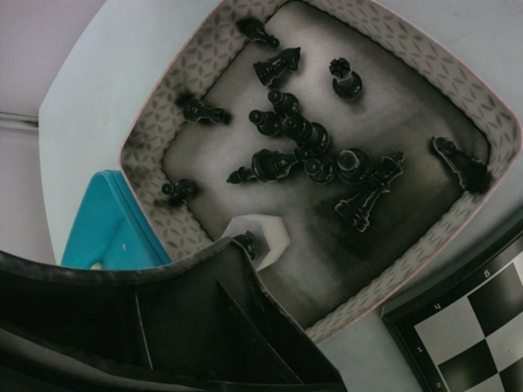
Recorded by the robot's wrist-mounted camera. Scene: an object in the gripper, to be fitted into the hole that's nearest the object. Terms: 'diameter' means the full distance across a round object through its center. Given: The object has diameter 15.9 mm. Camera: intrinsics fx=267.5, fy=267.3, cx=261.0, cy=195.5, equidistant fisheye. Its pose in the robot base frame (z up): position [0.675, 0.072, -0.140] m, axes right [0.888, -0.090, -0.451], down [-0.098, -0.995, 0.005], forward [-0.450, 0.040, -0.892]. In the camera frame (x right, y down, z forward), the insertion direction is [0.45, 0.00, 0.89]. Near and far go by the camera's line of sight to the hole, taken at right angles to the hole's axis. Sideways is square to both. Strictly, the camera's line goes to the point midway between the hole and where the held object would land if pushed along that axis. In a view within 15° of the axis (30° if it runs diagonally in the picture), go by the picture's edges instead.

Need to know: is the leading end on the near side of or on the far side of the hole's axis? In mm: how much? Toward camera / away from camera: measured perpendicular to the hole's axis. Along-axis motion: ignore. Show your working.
Leading end at (244, 248), hole at (243, 244)
Gap along the axis ≈ 1.6 mm
Pushed straight in, it lands at (246, 247)
Its miss has a component of 1.3 px to the near side
Scale that way ≈ 1.58 px/mm
Offset = 1.3 / 1.58 = 0.8 mm
=> near side, 0.8 mm
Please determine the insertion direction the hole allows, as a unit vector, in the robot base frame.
[0.00, 0.00, -1.00]
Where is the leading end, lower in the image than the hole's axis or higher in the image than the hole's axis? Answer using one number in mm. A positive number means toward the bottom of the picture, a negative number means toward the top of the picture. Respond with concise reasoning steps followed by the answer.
Leading end at (244, 248), hole at (243, 244)
Gap along the axis ≈ 1.6 mm
Pushed straight in, it lands at (246, 247)
Its miss has a component of 3.8 px toward the bottom of the picture
Scale that way ≈ 1.86 px/mm
Offset = 3.8 / 1.86 = 2.0 mm
=> 2.0
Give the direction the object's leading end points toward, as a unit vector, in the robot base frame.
[-0.03, 0.08, -1.00]
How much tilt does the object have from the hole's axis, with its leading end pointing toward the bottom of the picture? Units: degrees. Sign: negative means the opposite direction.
-5
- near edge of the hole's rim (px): (256, 240)
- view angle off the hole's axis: 32°
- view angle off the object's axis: 33°
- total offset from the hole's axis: 2.2 mm
